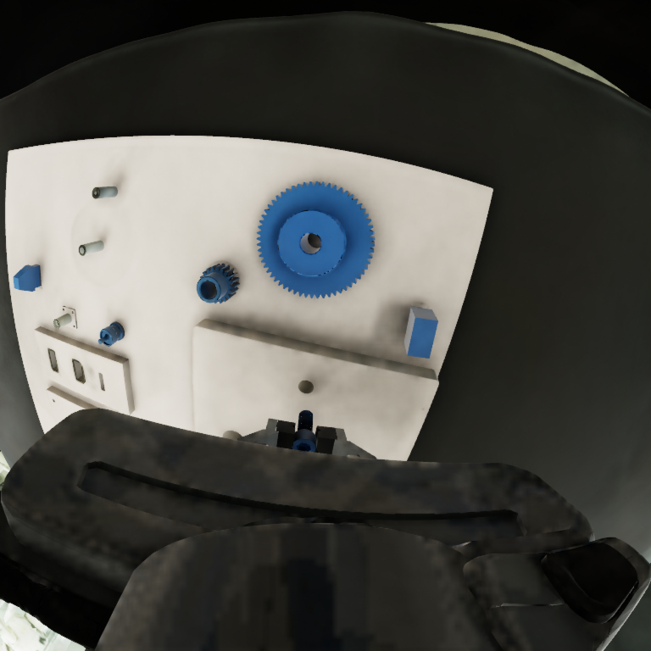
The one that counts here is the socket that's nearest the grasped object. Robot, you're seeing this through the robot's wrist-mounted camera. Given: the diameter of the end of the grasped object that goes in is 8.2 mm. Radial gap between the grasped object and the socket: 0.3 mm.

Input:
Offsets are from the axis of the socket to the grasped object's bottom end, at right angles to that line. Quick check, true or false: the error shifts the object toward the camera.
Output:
False

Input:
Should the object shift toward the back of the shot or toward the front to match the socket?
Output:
Toward the front

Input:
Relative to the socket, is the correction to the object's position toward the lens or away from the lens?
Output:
Toward the lens

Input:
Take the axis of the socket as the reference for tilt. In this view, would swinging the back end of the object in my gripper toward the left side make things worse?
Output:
No

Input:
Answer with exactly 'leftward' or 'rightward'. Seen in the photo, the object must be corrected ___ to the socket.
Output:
leftward
